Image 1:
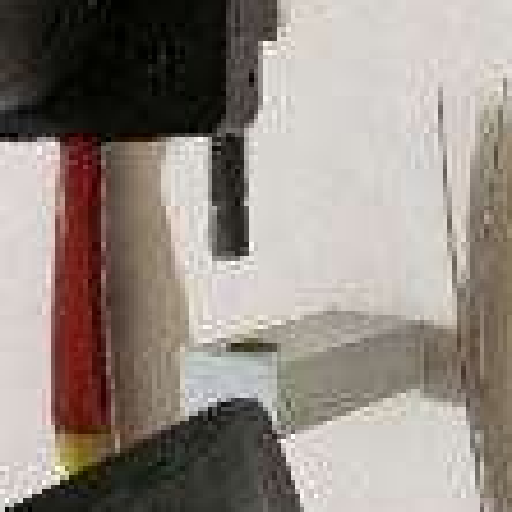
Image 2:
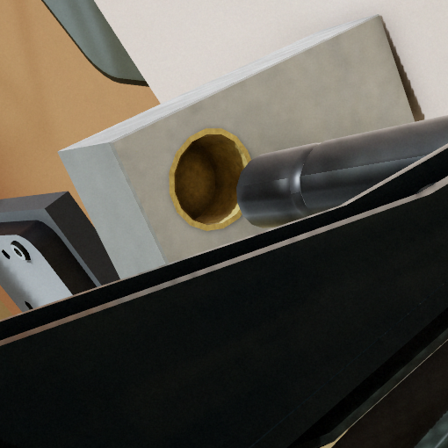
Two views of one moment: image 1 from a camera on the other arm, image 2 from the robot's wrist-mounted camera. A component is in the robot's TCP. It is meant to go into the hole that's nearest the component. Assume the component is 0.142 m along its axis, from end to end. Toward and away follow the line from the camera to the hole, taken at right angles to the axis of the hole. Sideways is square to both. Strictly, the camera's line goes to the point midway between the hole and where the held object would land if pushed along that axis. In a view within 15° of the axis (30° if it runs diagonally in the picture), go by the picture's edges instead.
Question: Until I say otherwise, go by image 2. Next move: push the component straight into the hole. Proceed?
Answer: No. Tilt the component's tail end 2.8° down in the image, pivoting on its leading end. Move the component 2.5 mm up in the image and 8.3 mm away from the camera. Then slide it straight in.
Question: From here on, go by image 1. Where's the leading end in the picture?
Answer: (229, 257)
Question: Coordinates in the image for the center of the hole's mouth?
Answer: (255, 346)
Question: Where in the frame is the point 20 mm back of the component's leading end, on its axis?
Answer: (226, 173)
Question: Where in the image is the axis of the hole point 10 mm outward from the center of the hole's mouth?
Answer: (254, 306)
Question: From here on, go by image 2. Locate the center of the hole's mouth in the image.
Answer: (213, 179)
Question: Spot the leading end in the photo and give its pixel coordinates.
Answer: (262, 191)
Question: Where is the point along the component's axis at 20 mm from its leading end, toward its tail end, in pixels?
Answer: (364, 176)
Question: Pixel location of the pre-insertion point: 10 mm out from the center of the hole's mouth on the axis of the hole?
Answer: (250, 176)
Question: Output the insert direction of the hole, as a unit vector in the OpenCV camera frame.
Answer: [-0.73, 0.03, 0.68]
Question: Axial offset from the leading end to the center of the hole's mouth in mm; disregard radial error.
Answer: 23.0 mm
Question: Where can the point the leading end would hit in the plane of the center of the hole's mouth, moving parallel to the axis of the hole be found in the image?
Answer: (172, 198)
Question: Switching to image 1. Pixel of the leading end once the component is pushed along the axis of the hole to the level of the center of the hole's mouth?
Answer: (232, 352)
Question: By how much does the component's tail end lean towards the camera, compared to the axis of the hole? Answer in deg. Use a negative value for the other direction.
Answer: -2.2
